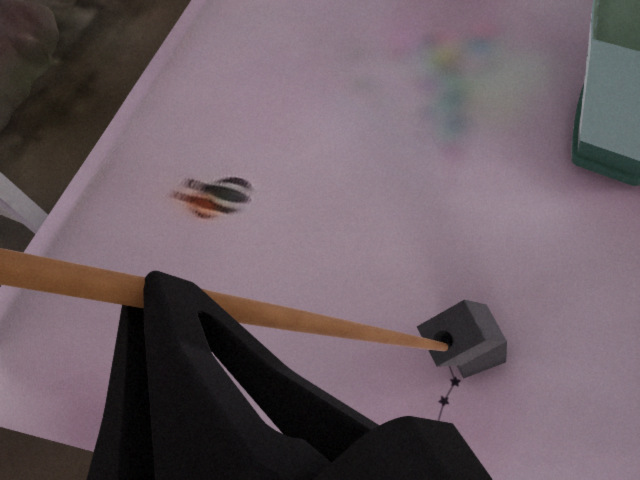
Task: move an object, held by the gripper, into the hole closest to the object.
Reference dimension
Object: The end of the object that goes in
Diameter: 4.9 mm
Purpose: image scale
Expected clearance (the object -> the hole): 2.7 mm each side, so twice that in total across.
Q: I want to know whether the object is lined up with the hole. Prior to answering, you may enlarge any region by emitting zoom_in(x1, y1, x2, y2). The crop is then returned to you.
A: zoom_in(400, 290, 500, 390)
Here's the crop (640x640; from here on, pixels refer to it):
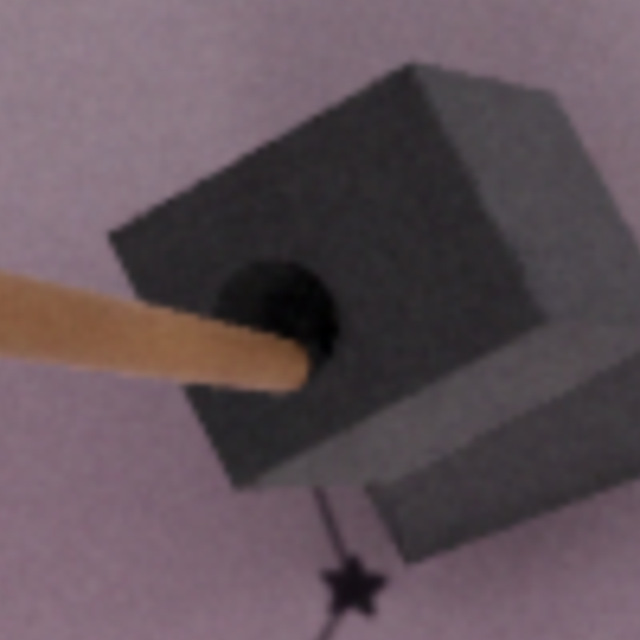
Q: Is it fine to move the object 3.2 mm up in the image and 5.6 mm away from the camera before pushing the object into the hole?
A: No. Swing the object's back end 3 deg down in the image, pivoting on its leading end. Then make that move, and slide it straight in.
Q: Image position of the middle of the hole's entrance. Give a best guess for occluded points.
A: [274, 324]
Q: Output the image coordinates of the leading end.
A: [289, 366]
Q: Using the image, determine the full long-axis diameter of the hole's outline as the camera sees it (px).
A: 134 px
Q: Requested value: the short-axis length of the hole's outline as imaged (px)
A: 124 px
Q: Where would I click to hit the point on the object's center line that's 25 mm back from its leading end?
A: [167, 344]
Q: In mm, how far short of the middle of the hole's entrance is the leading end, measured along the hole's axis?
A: 13.0 mm
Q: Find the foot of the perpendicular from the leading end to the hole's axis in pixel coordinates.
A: [218, 321]
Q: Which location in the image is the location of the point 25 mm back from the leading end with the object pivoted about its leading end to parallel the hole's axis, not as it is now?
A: [174, 364]
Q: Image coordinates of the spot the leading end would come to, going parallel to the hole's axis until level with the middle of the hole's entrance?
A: [343, 367]
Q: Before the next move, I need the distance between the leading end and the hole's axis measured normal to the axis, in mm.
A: 6.5 mm
